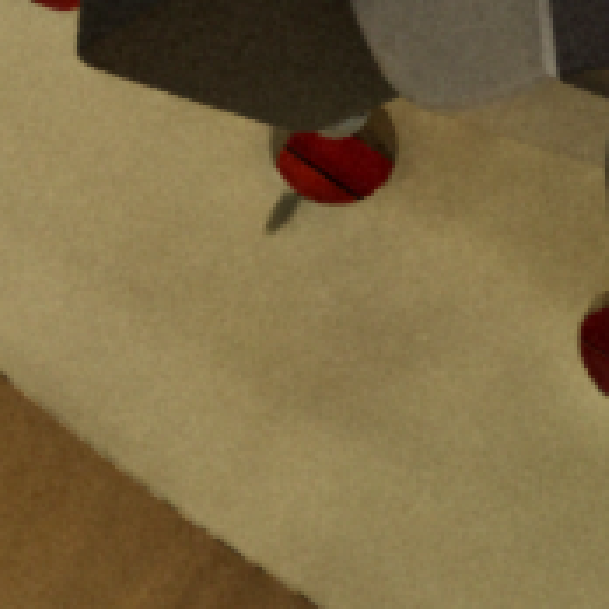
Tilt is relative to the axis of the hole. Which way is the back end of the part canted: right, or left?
It's canted left.

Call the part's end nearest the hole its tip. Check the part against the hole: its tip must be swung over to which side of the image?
Left

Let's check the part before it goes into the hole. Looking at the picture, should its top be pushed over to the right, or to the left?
Right
